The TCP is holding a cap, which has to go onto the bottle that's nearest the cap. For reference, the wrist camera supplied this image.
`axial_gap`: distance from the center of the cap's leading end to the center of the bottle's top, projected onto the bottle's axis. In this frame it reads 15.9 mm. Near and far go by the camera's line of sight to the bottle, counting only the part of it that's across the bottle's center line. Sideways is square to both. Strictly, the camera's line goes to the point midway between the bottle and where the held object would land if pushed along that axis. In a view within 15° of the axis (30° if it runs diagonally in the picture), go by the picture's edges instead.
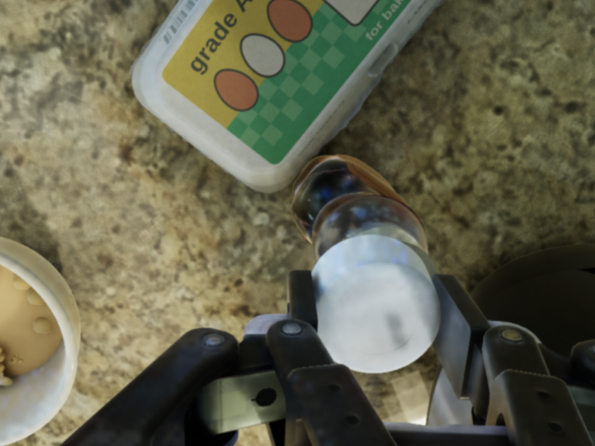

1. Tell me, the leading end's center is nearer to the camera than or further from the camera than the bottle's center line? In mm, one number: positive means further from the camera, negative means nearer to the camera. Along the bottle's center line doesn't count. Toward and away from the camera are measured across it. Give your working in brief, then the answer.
Leading end at (368, 291), bottle at (390, 285)
Gap along the axis ≈ 15.9 mm
Pushed straight on, it lands at (359, 272)
Its miss has a component of 25.6 px nearer to the camera
Scale that way ≈ 2.47 px/mm
Offset = 25.6 / 2.47 = 10.4 mm
Answer: -10.4

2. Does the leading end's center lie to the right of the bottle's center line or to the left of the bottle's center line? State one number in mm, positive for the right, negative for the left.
-7.8

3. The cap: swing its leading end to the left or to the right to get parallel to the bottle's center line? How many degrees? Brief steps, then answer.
Leading end at (368, 291)
10 mm back along its center line: (372, 305)
If it were straight, that would be at (374, 304)
The difference has a component of 2.5 px to the left
At about 3.15 px/mm, that's 2.5 / 3.15 = 0.8 mm
Its tail end leans asin(0.8 / 10) = 5° that way, so its leading end points to the right
Answer: left, 5°
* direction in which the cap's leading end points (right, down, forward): [0.03, -0.31, 0.95]
